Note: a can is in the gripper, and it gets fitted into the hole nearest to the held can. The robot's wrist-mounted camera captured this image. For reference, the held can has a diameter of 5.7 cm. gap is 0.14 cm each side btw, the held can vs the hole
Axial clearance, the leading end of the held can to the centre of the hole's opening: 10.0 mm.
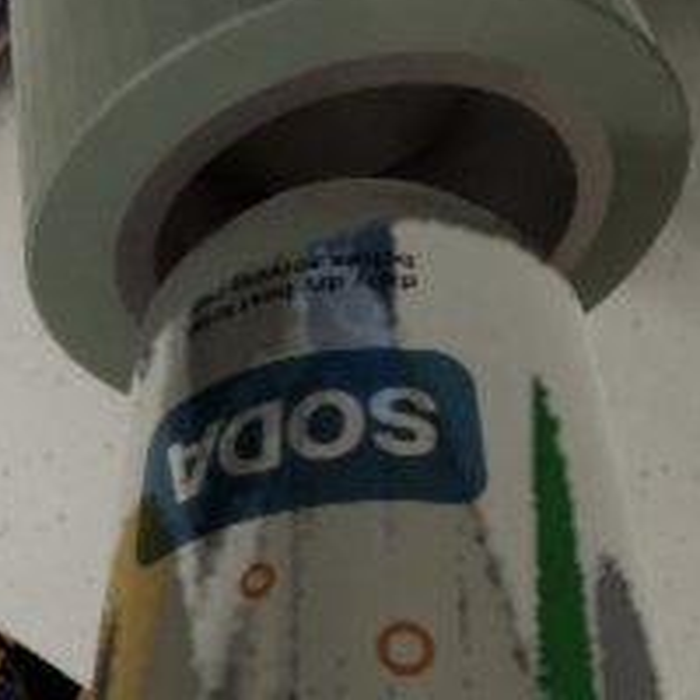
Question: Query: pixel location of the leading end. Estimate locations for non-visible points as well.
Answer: x=360, y=304

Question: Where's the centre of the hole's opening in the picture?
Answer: x=369, y=240

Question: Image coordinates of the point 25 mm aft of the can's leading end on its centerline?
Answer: x=367, y=461

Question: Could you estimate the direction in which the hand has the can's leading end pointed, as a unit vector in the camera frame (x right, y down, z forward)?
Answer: [-0.01, -0.64, 0.77]

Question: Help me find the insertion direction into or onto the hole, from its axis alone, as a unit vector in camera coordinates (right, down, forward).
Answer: [-0.21, -0.71, 0.67]

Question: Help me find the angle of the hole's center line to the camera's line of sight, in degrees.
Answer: 53

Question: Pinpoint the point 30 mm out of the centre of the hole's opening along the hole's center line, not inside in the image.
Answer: x=426, y=428

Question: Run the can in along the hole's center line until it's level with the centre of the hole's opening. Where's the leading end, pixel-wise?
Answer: x=344, y=246

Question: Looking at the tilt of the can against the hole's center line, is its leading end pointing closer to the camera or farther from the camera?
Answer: Farther

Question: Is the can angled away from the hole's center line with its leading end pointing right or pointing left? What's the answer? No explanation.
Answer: Right
